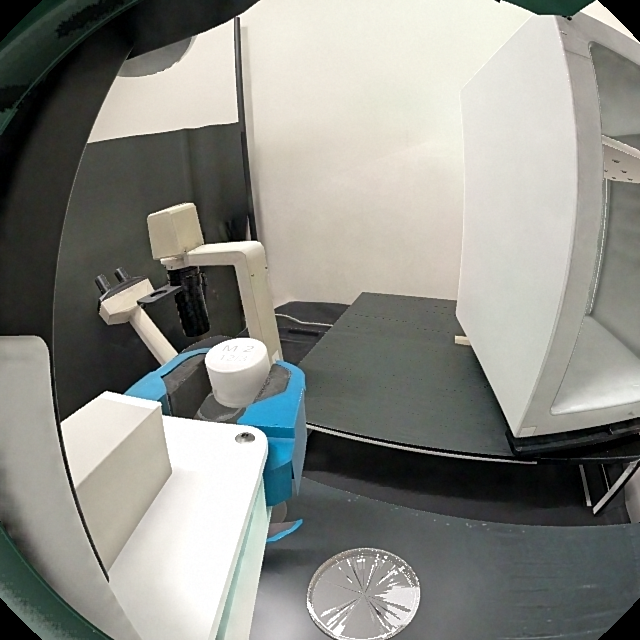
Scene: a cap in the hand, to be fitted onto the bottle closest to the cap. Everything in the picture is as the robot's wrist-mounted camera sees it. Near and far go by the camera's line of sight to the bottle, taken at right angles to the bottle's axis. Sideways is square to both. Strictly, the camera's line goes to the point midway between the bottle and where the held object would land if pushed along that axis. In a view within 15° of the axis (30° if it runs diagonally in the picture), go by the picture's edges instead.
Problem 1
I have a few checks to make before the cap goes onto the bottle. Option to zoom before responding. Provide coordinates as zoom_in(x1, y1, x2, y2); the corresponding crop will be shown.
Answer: zoom_in(150, 310, 320, 480)
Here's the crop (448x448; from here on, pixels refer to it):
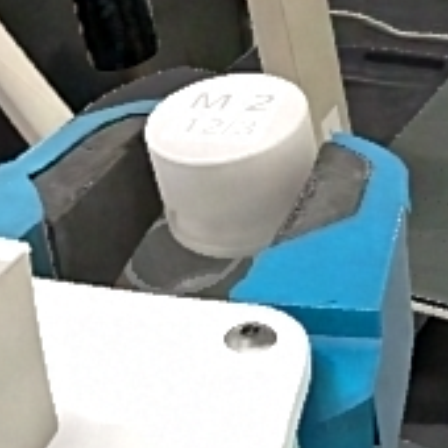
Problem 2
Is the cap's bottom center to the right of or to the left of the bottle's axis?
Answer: right
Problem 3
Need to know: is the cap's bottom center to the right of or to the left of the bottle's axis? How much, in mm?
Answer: right, 19.4 mm
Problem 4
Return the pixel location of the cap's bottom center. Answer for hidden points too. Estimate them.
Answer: (246,203)
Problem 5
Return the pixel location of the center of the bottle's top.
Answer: (184,250)
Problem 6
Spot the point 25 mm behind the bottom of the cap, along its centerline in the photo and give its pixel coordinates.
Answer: (226,119)
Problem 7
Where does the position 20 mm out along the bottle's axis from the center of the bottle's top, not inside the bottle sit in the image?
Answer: (165,191)
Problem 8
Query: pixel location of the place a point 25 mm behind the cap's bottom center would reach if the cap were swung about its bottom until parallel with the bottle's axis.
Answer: (225,119)
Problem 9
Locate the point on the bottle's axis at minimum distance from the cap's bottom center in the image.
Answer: (169,205)
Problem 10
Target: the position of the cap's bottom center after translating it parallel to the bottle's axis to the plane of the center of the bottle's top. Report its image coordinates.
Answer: (259,249)
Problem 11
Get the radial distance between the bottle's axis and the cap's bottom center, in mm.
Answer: 21.2 mm
